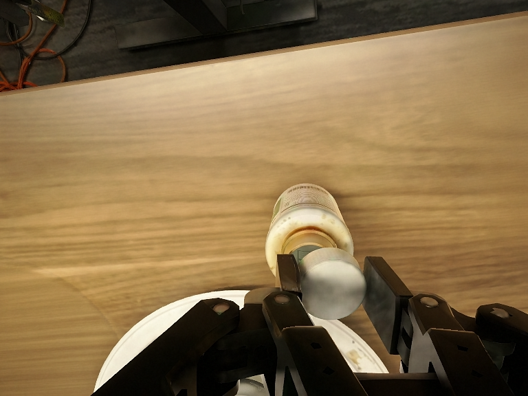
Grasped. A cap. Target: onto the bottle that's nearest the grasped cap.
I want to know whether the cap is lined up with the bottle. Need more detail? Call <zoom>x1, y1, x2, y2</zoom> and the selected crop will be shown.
<zoom>240, 200, 410, 370</zoom>
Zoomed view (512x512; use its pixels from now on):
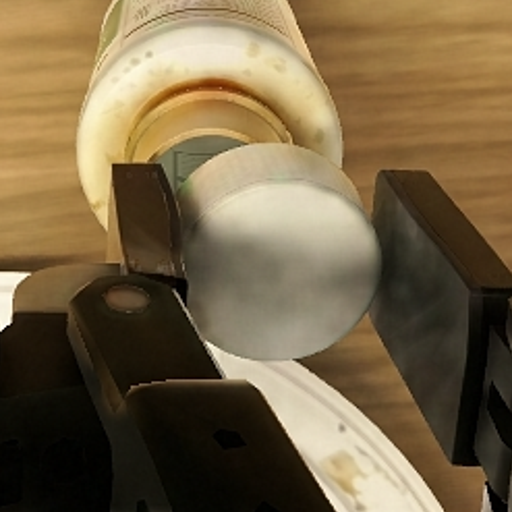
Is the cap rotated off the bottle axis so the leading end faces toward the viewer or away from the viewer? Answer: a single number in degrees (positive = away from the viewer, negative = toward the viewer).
-7
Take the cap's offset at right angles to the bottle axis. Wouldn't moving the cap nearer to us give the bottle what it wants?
Yes
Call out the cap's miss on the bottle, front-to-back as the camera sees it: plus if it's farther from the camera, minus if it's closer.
+2.9 mm
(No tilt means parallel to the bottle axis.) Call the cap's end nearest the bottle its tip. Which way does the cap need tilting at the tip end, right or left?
Right
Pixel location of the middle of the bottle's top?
[212, 202]
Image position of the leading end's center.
[262, 233]
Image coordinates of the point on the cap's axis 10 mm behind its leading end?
[277, 270]
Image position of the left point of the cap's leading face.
[162, 249]
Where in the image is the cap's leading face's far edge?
[272, 320]
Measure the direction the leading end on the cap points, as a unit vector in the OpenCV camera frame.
[-0.04, -0.30, 0.95]
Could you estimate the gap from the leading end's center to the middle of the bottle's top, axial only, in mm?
5.8
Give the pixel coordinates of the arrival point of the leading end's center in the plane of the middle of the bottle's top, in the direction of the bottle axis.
[259, 217]
